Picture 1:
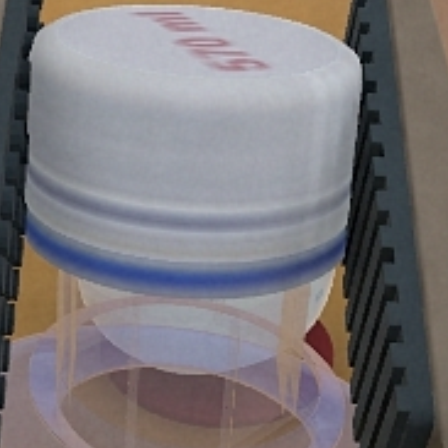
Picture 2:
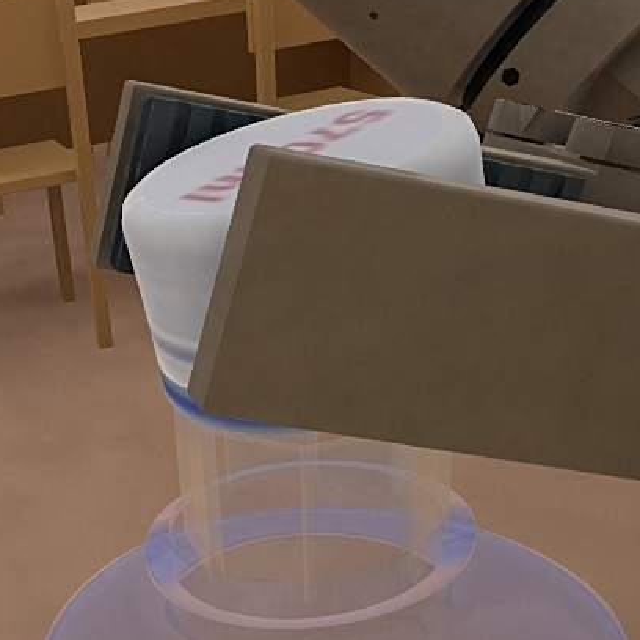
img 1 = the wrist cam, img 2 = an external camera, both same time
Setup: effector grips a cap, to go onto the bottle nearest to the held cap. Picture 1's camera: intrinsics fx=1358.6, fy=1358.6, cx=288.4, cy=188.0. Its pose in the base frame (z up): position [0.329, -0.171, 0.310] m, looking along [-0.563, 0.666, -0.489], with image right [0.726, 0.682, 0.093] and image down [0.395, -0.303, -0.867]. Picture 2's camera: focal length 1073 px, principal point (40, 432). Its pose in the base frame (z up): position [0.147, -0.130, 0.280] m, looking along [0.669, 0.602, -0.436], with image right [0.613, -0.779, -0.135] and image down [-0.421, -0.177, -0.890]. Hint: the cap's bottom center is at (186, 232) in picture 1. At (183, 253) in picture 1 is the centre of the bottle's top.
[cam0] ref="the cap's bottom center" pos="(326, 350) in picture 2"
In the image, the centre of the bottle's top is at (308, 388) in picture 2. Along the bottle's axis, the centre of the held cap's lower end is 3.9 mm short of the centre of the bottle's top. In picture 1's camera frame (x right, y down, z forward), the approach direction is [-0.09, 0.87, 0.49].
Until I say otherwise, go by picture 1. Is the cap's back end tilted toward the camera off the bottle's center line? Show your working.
If it were straight, the cap would be seen about 59° from end-on
It's seen about 68° from end-on
Its back end leans 68 - 59 = 9° away from the camera, so its bottom points toward the camera
=> no
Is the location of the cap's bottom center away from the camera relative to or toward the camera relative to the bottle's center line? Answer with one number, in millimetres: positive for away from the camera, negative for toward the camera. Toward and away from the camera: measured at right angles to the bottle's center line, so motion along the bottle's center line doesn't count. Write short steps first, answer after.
Picture 1: bottom at (186, 232), bottle at (183, 253)
Picture 2: bottom at (326, 350), bottle at (308, 388)
Let g be the gap along the axis, d the offset away from picture 1's camera, and s the offset to the right in picture 1
s ≈ 0.1 mm
In picture 1 it looks 2.2 mm out along the axis: 0.84 g + 0.54 d = 2.2
In picture 2 it looks 1.9 mm across the axis (right is positive): -0.95 d - 0.32 s = 1.9
Solving: g = 3.9 mm, d = -2.0 mm
=> -2.0
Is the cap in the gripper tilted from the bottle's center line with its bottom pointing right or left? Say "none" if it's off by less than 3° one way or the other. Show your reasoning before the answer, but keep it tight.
Bottom at (186, 232)
20 mm back along its center line: (198, 47)
If it were straight, that would be at (197, 58)
The difference has a component of 0.3 px right
At about 10.14 px/mm, that's 0.3 / 10.14 = 0.0 mm
Its back end leans asin(0.0 / 20) = 0° that way
=> none
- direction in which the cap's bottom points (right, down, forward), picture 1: [-0.09, 0.94, 0.34]
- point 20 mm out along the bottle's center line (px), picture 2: (303, 198)
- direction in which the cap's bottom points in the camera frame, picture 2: [0.29, 0.85, 0.44]
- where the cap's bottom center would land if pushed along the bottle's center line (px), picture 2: (327, 384)
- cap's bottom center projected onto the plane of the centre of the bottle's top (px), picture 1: (184, 263)
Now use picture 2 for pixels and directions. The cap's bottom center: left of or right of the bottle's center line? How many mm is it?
right, 1.9 mm
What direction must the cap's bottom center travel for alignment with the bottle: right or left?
left
